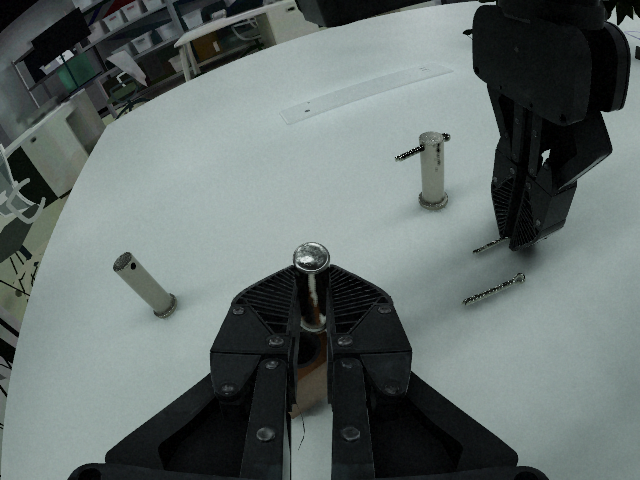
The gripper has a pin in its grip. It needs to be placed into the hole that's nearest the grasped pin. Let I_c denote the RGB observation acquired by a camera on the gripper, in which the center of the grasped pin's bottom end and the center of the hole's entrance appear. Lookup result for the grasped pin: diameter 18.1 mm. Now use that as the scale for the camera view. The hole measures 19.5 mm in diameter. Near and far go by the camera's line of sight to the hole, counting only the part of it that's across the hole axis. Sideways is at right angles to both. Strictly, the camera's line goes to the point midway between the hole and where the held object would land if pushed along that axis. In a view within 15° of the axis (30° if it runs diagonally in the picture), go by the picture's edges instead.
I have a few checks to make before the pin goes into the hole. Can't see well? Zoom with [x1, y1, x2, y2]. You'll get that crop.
[200, 230, 400, 430]
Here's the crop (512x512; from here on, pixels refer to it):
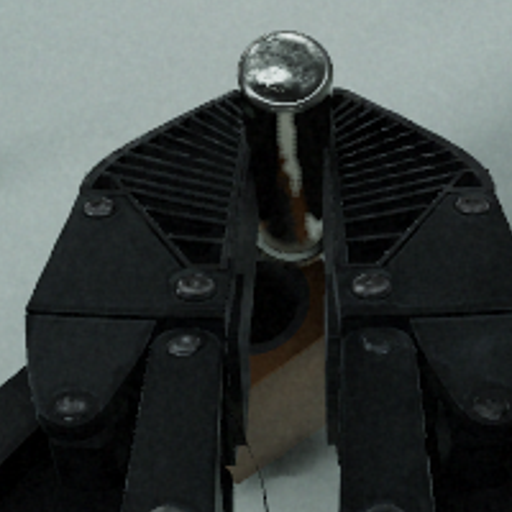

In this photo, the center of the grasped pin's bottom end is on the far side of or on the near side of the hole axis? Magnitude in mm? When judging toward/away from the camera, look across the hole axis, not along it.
far side, 6.7 mm

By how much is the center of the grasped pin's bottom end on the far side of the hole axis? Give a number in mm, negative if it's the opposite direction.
6.7

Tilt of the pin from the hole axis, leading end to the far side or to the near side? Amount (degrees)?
far side, 15°

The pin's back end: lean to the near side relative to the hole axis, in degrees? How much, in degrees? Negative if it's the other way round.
15

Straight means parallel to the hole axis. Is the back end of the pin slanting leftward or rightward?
It slants rightward.

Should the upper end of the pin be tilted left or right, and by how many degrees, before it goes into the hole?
Left, 8 degrees

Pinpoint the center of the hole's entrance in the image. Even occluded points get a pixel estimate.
(253, 302)

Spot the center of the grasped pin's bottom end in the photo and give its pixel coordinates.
(292, 227)

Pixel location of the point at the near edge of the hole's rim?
(274, 337)

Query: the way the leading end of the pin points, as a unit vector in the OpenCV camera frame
[0.00, 0.57, 0.83]

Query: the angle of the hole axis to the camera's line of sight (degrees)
30°

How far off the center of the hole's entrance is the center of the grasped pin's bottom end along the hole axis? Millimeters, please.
6.5 mm

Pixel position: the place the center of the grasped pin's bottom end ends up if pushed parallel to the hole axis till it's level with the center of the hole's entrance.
(299, 242)
